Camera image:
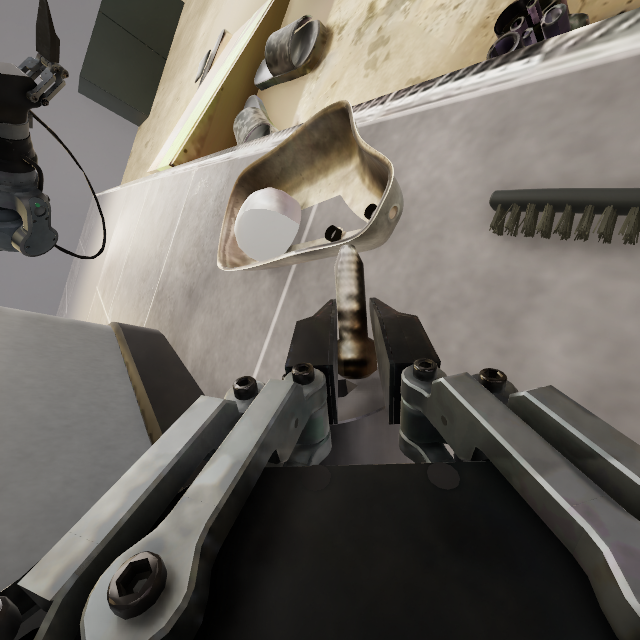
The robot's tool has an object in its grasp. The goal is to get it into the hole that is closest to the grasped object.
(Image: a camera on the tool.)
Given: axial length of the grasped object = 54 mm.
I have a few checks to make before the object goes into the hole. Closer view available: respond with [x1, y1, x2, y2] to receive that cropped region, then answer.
[230, 240, 450, 460]
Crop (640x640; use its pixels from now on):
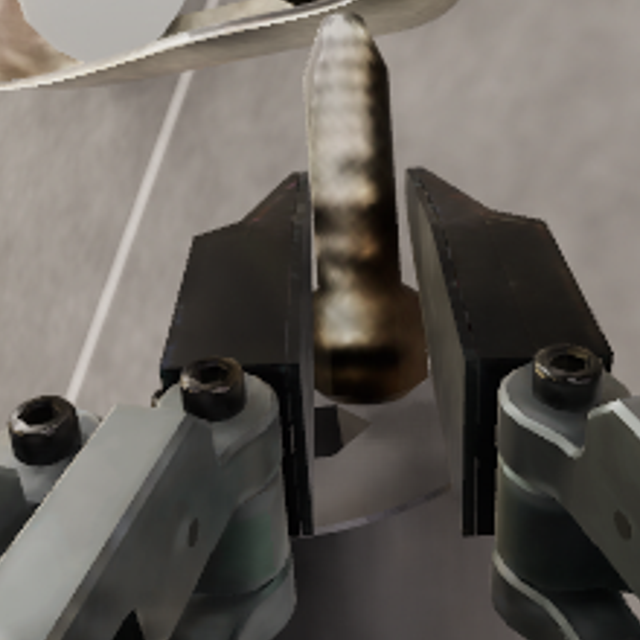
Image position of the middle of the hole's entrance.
(297, 433)
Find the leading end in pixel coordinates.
(366, 397)
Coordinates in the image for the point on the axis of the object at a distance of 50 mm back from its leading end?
(344, 47)
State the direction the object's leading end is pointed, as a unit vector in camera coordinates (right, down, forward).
[0.07, 0.99, 0.07]
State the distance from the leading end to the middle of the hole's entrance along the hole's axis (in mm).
4.3 mm
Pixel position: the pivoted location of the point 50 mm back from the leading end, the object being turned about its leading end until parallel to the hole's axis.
(309, 49)
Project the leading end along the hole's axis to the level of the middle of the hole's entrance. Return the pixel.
(371, 425)
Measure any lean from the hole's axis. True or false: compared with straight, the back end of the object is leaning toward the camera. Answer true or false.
false
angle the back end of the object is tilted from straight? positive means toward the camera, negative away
-5°
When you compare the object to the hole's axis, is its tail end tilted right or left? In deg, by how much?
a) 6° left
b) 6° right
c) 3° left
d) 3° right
b
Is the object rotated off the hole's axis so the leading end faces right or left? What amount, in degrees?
left, 6°
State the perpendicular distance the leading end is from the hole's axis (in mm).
10.9 mm
